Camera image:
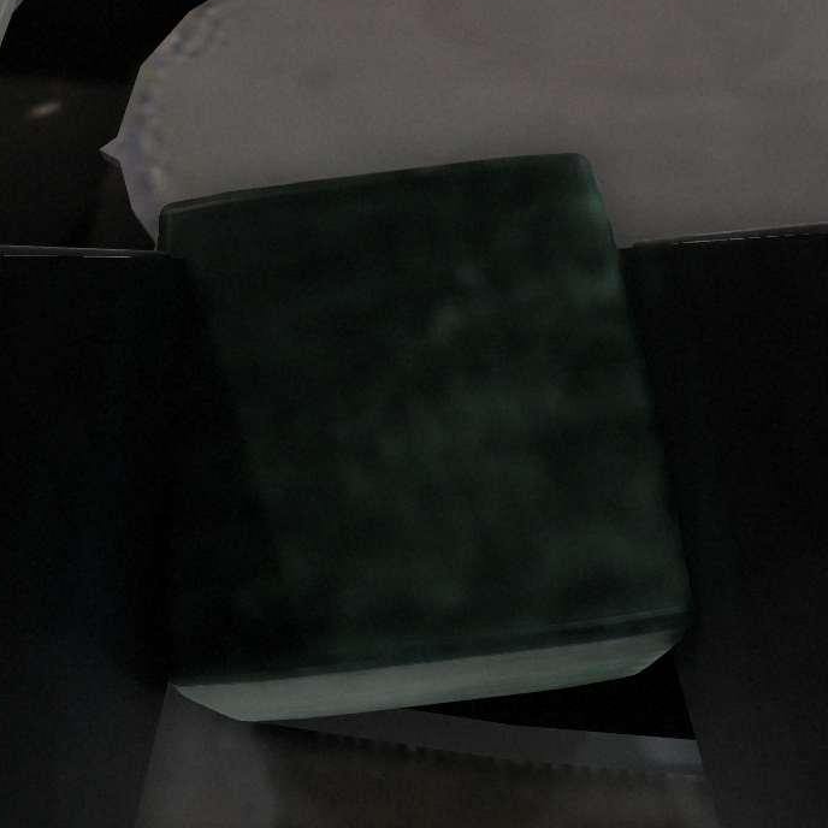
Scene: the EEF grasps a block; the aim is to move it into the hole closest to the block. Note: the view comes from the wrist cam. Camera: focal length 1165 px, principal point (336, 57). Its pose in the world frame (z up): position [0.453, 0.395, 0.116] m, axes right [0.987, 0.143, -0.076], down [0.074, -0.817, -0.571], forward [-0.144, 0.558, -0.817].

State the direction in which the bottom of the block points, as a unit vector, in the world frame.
[0.00, 0.03, -1.00]

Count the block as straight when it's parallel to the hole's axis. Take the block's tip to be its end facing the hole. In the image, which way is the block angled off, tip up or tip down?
Tip up

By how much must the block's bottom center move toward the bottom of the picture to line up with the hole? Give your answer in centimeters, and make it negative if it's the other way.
0.10

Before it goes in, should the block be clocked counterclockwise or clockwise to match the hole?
clockwise

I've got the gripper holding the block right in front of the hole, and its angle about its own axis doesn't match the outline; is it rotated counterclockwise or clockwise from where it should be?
It's rotated 11° counterclockwise from where it should be.

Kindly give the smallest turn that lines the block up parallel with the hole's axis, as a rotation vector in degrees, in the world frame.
[-2, 0, 0]

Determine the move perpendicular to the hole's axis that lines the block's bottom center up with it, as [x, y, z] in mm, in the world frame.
[7.7, 0.1, 0.0]

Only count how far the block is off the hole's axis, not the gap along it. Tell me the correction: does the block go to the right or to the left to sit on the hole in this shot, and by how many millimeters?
To the right, 7.6 millimeters

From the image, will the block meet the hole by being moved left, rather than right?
No

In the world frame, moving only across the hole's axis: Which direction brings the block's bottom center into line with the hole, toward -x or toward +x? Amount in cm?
0.77 cm +x

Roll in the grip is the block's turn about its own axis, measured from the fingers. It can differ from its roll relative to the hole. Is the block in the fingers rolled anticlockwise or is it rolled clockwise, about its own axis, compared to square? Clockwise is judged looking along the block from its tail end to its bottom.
Anticlockwise

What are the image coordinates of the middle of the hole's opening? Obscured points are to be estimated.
(508, 510)

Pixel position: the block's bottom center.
(412, 497)

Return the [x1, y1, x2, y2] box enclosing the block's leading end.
[221, 302, 640, 728]

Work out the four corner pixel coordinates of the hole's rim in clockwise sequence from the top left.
(304, 296), (723, 320), (770, 786), (254, 734)

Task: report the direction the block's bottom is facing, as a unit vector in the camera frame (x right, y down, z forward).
[0.08, 0.54, 0.83]

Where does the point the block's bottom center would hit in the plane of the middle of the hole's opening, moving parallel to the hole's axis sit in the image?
(412, 500)

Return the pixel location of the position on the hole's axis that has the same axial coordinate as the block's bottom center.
(508, 508)
